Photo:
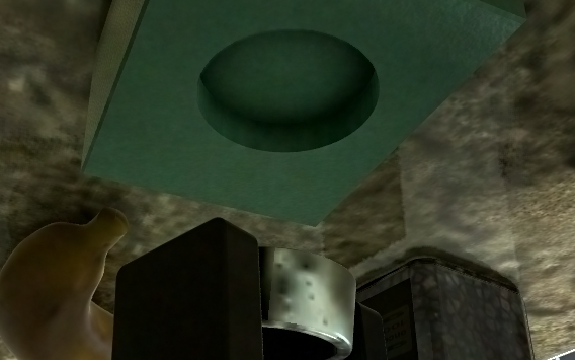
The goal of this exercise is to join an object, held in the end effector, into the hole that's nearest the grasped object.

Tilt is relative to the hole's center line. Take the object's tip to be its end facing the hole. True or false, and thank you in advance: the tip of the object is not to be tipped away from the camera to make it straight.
False
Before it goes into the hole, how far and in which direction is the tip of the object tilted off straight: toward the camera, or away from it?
5° toward the camera
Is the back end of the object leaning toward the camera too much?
No
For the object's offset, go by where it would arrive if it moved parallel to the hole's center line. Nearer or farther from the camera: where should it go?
nearer
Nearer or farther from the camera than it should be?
farther
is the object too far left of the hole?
yes
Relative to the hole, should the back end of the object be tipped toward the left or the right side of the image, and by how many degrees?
Toward the right side, 6 degrees
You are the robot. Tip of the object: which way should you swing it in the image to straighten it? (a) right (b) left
b
